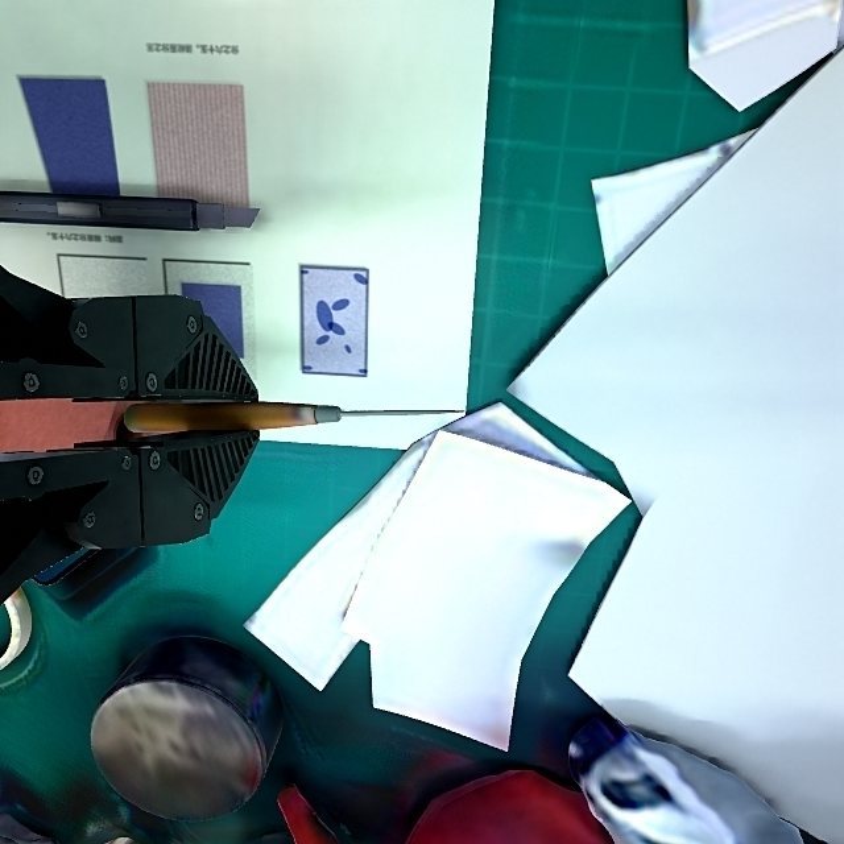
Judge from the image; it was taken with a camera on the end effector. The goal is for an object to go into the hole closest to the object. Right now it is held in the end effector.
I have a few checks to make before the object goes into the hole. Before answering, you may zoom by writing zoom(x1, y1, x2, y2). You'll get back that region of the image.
zoom(70, 320, 250, 500)
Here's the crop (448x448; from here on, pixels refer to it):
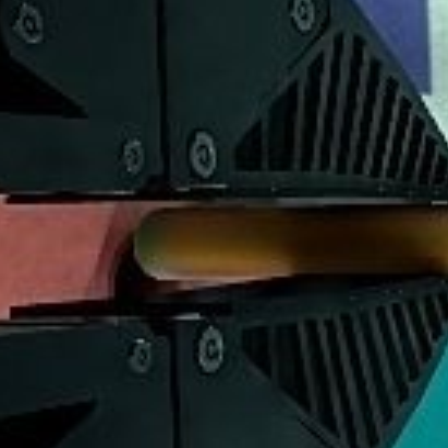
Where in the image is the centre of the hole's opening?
(145, 288)
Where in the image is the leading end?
(153, 243)
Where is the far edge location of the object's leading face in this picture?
(178, 245)
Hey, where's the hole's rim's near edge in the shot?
(113, 287)
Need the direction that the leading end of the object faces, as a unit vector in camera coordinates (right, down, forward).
[-0.98, 0.02, 0.19]
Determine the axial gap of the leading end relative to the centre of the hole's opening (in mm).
3.1
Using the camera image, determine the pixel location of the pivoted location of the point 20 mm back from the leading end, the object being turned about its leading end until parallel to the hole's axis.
(277, 249)
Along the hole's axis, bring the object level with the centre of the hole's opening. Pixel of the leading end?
(135, 243)
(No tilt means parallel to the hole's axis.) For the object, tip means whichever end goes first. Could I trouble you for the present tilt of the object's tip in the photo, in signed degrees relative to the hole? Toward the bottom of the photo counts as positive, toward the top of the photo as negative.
+3°
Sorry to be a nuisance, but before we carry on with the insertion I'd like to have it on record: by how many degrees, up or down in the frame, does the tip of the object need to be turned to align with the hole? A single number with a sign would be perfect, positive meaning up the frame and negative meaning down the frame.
+3°
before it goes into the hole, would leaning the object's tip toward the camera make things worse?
no
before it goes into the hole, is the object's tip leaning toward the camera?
no
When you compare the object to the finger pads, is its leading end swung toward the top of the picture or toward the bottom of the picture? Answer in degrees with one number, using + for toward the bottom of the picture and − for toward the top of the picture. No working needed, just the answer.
0
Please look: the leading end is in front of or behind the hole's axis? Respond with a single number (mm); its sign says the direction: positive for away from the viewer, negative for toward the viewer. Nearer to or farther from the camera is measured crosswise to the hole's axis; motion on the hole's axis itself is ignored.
-3.6
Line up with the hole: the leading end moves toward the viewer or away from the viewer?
Away
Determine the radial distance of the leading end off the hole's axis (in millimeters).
7.9
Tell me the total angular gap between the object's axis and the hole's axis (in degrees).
9
